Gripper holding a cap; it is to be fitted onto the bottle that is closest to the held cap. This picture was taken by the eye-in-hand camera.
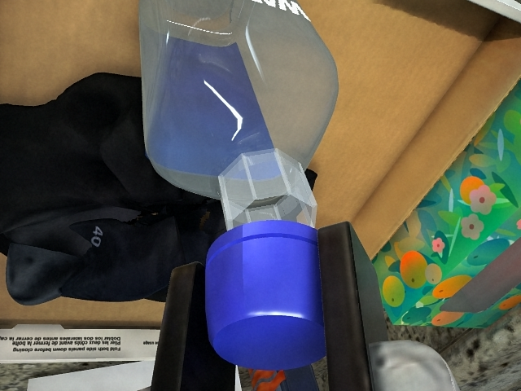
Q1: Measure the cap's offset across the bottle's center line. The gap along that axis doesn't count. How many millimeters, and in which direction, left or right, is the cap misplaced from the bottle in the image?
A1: 2.6 mm, left
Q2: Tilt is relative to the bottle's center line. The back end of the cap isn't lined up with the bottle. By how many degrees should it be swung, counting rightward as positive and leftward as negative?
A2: +12°
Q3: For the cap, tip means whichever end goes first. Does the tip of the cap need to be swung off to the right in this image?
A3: No.
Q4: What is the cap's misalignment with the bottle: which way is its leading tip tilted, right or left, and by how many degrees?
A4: Right, 12 degrees
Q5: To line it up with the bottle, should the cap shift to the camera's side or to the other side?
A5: the other side
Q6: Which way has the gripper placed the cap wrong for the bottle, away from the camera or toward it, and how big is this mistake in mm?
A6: Toward the camera, 4.4 mm.
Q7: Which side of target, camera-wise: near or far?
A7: Near.
